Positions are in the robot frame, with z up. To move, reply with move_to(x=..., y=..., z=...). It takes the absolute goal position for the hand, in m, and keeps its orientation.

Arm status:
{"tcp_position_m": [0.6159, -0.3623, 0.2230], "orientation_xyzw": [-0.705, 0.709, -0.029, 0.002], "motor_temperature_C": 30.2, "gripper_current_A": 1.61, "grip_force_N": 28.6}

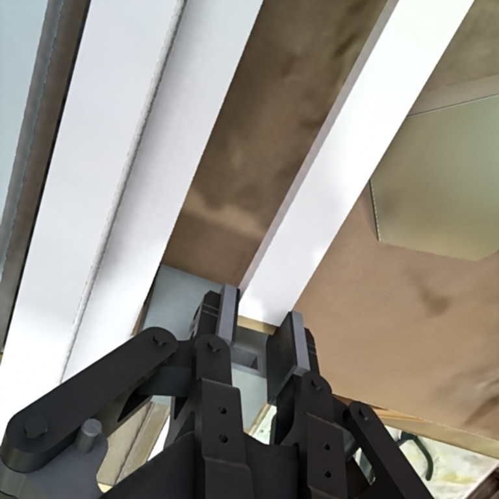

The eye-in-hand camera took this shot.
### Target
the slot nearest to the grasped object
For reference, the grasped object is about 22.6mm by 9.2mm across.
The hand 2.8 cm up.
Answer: move_to(x=0.6159, y=-0.3623, z=0.2510)
